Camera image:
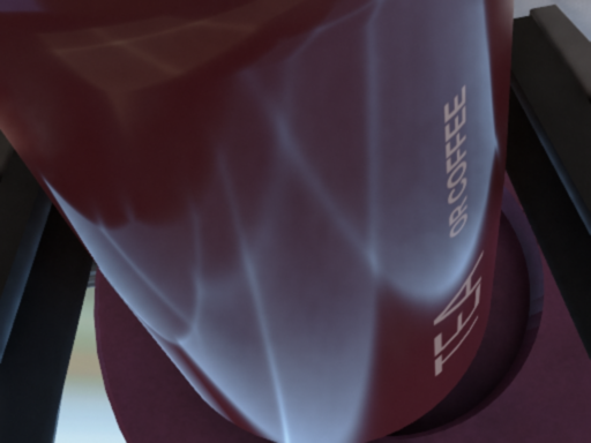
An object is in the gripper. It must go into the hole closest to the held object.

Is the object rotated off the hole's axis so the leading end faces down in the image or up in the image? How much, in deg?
Down, 12.0°
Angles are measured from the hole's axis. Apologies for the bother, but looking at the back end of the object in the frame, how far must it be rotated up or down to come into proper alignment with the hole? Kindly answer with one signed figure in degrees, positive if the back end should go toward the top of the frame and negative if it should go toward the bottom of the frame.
-12.0°
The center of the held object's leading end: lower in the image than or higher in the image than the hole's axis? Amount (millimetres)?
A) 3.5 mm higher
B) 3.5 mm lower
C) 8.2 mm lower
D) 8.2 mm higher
B
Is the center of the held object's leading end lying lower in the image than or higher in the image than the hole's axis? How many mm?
Lower, 3.5 mm
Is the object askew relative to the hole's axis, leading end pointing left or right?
Right
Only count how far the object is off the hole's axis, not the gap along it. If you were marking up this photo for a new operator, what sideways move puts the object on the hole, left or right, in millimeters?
Right, 16.5 mm
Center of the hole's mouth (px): (382, 273)
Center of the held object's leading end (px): (321, 275)
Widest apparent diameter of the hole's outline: 317 px
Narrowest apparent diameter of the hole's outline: 306 px
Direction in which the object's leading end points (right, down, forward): [0.15, 0.47, 0.87]
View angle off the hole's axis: 11.8°
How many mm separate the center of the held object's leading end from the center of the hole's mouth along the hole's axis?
Can't tell exactly from nearly end-on: roughly 3 to 21 mm. A look from the side would help.
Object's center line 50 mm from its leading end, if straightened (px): (307, 219)
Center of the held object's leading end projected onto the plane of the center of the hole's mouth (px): (323, 286)
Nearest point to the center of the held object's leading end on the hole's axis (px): (385, 260)
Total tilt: 12.6°
